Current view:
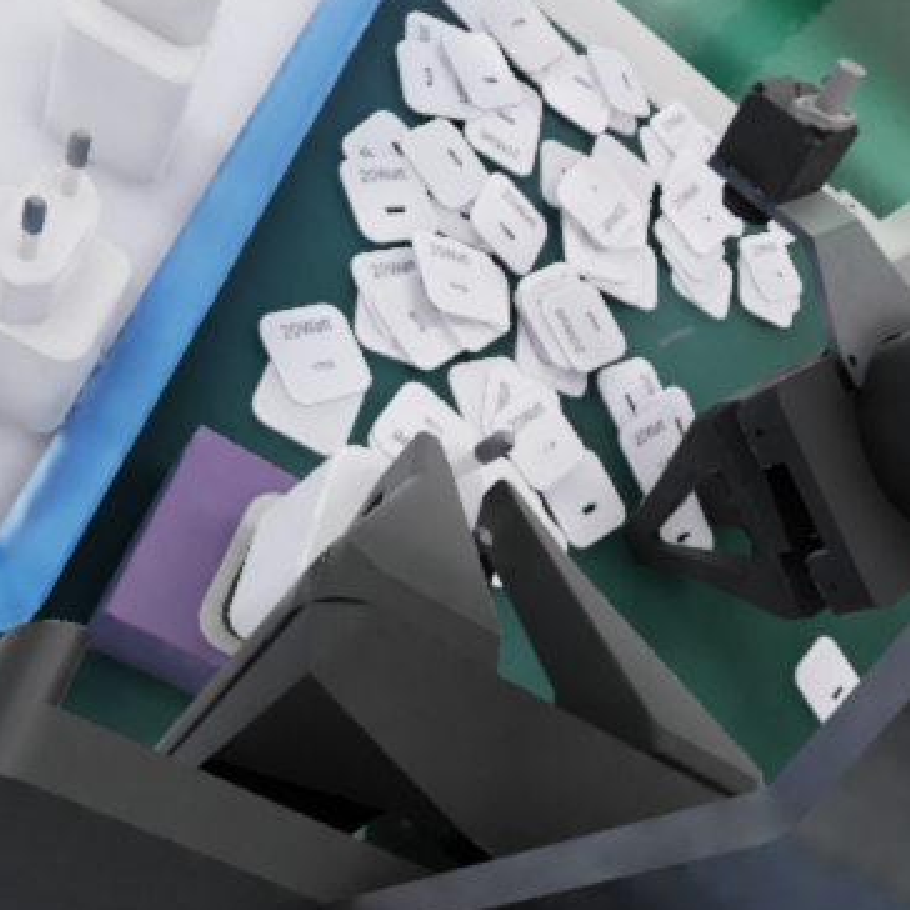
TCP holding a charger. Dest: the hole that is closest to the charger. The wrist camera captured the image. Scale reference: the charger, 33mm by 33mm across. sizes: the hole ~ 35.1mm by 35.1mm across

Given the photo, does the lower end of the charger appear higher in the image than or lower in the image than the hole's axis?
lower
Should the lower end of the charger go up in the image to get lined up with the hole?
yes
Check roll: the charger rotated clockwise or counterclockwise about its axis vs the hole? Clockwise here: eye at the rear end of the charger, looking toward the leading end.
counterclockwise
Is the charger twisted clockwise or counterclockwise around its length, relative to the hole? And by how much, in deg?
counterclockwise, 5.8 deg
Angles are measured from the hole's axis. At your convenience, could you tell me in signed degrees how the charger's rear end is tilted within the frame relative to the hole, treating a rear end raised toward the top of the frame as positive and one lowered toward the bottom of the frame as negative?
-1.6°
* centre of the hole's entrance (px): [303, 596]
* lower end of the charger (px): [309, 591]
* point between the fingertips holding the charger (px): [448, 480]
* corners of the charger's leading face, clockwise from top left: [266, 500], [389, 554], [353, 682], [220, 631]
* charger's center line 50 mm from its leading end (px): [409, 535]
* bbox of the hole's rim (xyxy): [212, 504, 385, 688]
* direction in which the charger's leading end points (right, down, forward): [-0.47, 0.21, 0.86]
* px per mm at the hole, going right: 3.8
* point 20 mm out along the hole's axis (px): [335, 576]
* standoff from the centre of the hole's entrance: 16.8 mm
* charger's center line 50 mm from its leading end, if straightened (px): [409, 528]
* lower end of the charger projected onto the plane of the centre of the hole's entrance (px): [284, 606]
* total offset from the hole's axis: 5.9 mm
